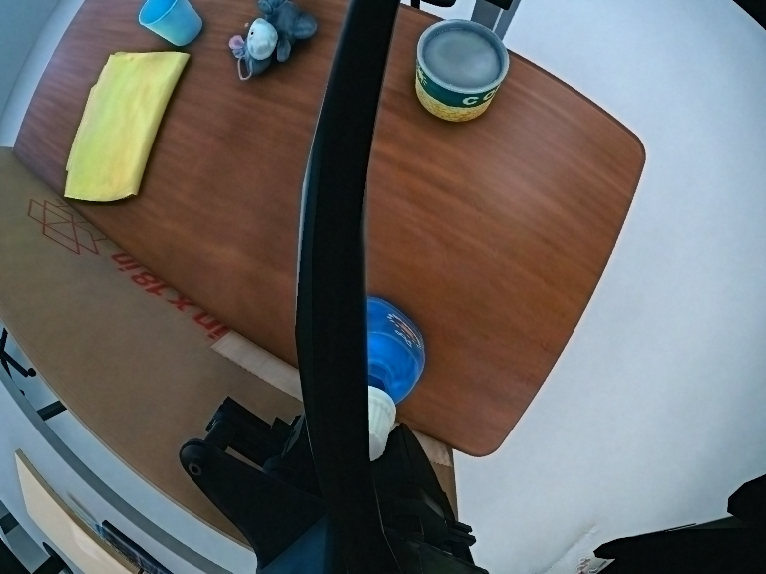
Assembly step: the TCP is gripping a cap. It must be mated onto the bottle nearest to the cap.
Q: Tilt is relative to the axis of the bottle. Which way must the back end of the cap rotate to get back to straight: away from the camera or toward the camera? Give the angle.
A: Toward the camera, 14.8°
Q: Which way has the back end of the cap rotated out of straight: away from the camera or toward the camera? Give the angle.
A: Away from the camera, 14.8°
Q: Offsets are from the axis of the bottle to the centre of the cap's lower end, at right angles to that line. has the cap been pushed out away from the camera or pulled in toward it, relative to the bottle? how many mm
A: pulled in toward the camera, 1.9 mm
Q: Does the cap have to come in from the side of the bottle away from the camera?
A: No
